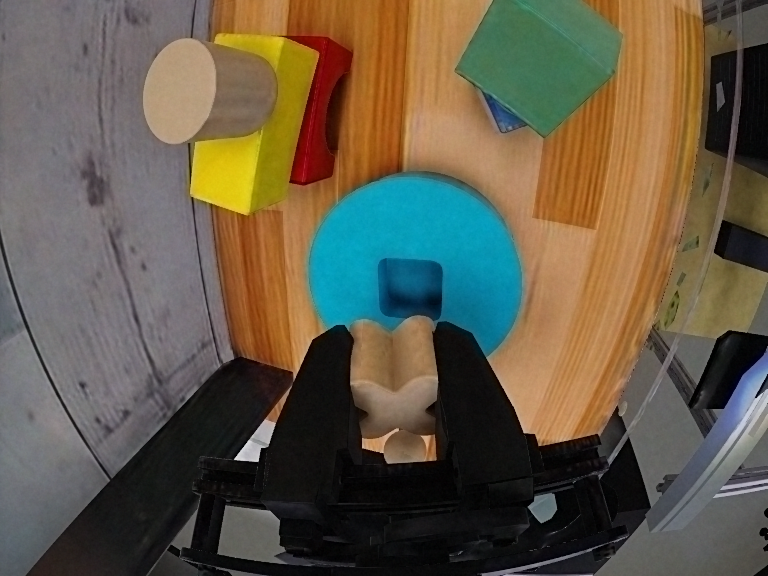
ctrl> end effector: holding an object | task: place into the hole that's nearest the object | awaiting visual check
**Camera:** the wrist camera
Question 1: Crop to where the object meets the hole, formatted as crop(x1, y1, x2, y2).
crop(270, 200, 490, 420)
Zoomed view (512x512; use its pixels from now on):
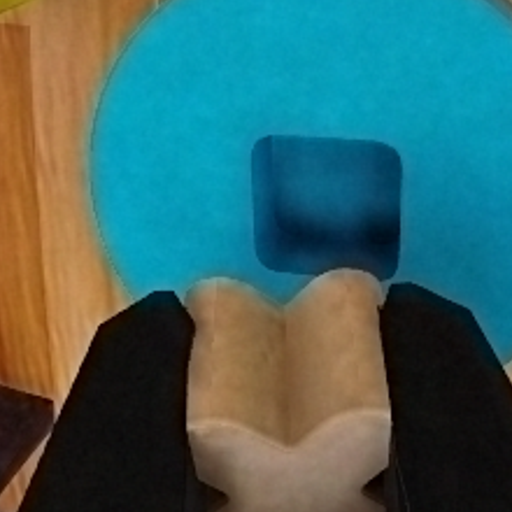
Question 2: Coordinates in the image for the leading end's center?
(287, 348)
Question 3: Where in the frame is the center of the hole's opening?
(325, 210)
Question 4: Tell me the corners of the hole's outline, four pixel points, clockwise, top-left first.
(249, 133), (403, 141), (398, 283), (255, 271)
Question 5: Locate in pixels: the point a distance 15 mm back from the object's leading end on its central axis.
(291, 431)
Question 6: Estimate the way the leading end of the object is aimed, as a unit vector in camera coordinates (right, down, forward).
[-0.01, -0.54, 0.84]
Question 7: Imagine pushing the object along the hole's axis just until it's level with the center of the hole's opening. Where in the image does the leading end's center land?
(335, 227)
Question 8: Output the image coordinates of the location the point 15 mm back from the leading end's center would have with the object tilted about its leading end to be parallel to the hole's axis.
(259, 416)
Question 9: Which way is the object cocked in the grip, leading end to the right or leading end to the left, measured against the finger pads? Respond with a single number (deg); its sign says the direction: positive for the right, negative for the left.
0
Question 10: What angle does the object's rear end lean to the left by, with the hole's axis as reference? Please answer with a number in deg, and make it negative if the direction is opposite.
-17
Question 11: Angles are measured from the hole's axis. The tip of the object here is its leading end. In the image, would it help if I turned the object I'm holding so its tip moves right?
Yes
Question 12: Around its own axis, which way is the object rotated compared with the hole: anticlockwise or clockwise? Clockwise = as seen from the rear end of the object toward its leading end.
anticlockwise
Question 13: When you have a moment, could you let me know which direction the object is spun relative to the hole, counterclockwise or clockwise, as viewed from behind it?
Counterclockwise
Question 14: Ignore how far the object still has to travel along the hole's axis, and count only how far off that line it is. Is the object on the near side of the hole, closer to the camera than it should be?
No
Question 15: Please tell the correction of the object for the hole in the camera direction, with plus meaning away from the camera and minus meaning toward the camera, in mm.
-2.5 mm
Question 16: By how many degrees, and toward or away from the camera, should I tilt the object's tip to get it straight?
3 degrees, away from the camera.
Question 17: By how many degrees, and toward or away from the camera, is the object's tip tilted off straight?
3 degrees, toward the camera.
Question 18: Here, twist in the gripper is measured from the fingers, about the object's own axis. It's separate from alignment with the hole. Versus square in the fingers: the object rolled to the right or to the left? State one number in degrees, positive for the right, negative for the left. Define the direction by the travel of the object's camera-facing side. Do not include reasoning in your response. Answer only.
-1
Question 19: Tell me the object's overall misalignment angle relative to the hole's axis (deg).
17
